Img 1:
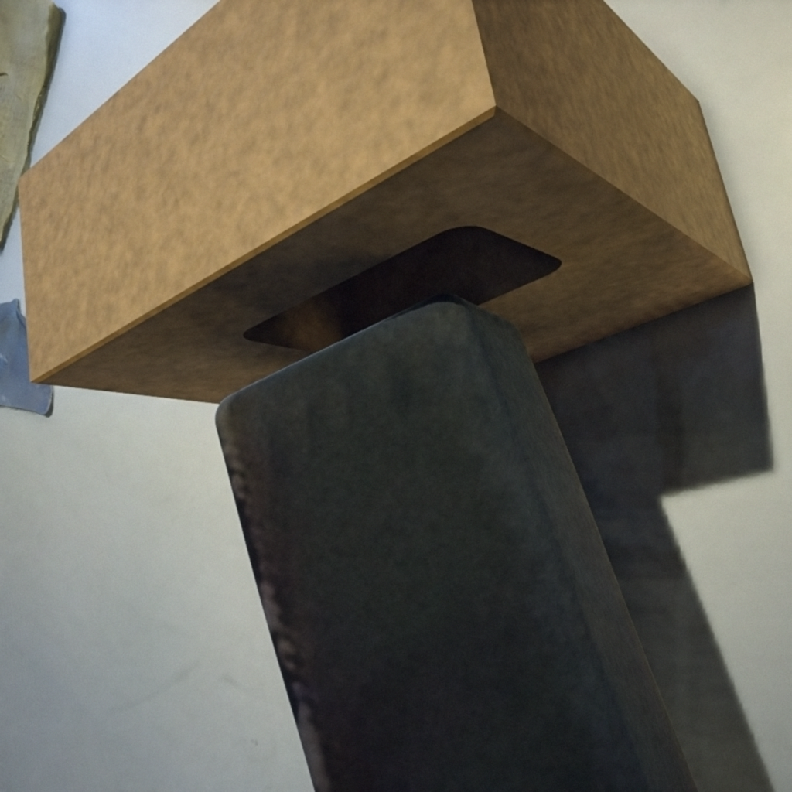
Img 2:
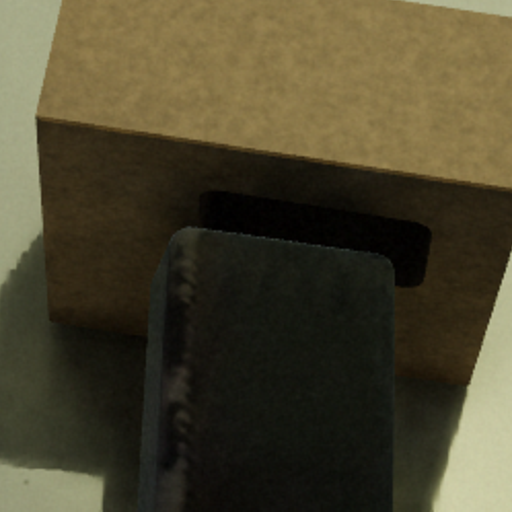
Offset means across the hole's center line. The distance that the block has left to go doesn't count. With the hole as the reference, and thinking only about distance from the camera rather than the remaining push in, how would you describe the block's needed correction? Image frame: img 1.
Closer to the camera

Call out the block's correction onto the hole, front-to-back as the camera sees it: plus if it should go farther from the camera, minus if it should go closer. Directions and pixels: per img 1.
-3 mm

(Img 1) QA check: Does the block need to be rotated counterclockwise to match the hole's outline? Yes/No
Yes

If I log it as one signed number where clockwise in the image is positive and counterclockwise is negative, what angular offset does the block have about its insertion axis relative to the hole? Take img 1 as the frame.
11°

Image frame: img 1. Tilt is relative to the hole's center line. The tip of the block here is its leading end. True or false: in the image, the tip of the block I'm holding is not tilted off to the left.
False

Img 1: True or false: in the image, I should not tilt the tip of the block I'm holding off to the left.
True

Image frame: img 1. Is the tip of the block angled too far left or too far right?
Too far left

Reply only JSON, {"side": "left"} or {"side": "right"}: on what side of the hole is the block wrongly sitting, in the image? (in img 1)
{"side": "left"}

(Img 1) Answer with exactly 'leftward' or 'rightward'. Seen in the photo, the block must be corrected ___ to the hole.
rightward

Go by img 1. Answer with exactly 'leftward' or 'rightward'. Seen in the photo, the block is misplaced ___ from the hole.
leftward
